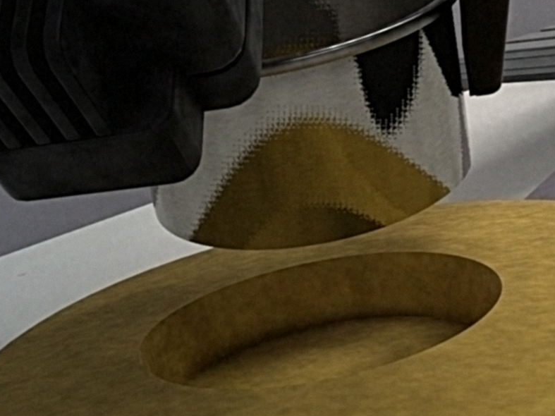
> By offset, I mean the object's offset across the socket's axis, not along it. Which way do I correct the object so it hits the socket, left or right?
left
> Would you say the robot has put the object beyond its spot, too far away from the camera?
Yes
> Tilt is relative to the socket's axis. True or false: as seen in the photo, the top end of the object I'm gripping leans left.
False
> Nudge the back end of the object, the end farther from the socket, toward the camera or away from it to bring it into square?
Away from it
